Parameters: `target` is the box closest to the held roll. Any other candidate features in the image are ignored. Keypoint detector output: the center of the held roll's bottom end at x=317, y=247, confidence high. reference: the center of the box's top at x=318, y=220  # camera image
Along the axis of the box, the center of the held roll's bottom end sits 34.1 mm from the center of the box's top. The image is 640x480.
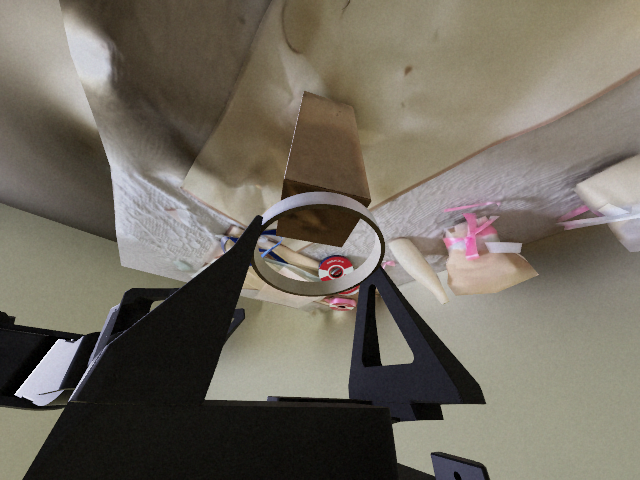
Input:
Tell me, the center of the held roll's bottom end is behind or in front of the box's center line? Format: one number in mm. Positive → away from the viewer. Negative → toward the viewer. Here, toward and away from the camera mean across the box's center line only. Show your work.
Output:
Leading end at x=317, y=247, box at x=318, y=220
Gap along the axis ≈ 34.1 mm
Pushed straight on, it lands at x=318, y=210
Its miss has a component of 10.3 px toward the viewer
Scale that way ≈ 0.9 px/mm
Offset = 10.3 / 0.9 = 11.4 mm
So: -11.4
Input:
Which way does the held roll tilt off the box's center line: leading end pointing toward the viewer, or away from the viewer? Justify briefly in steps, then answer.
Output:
If it were straight, the held roll would be seen about 56° from end-on
It's seen about 45° from end-on
Its rear end leans 56 - 45 = 11° toward the viewer, so its leading end points away from the viewer
So: away
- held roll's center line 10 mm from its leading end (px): x=318, y=259
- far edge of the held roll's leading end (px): x=316, y=283
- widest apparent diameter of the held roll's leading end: 126 px
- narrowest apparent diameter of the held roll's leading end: 91 px
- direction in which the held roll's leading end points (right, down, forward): [-0.06, -0.68, 0.73]
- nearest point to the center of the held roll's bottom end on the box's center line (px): x=316, y=256
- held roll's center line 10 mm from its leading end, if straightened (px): x=316, y=260
